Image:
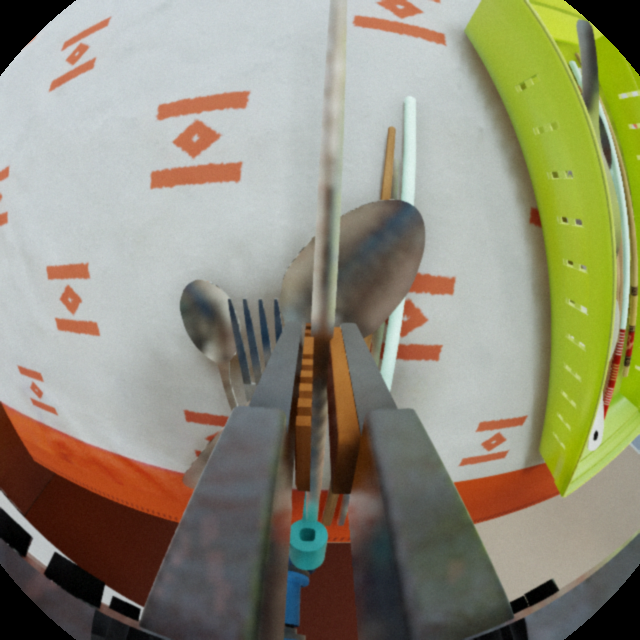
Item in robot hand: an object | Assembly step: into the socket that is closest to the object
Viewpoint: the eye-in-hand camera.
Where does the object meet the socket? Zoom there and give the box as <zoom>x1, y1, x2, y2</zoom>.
<zoom>260, 470, 360, 570</zoom>
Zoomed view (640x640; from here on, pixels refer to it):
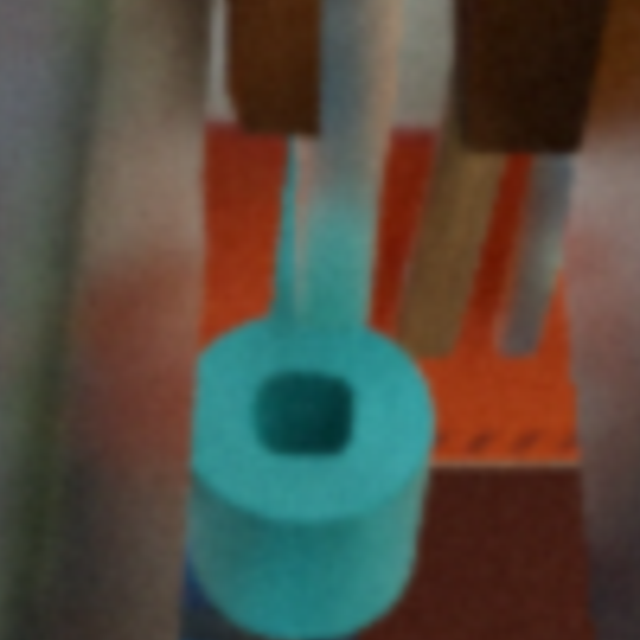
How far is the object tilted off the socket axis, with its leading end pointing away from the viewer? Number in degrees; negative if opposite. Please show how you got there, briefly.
If it were straight, the object would be seen about 29° from end-on
It's seen about 24° from end-on
Its back end leans 29 - 24 = 5° toward the viewer, so its leading end points away from the viewer
Final answer: 5
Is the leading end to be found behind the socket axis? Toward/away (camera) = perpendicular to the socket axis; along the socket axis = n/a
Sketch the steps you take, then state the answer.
Leading end at (332, 304), socket at (304, 414)
Gap along the axis ≈ 5.4 mm
Pushed straight in, it lands at (330, 337)
Its miss has a component of 77.6 px away from the viewer
Scale that way ≈ 11.38 px/mm
Offset = 77.6 / 11.38 = 6.8 mm
Final answer: yes
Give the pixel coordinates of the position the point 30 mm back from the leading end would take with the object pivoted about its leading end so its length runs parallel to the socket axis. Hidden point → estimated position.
(342, 73)
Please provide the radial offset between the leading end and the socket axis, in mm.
7.0 mm
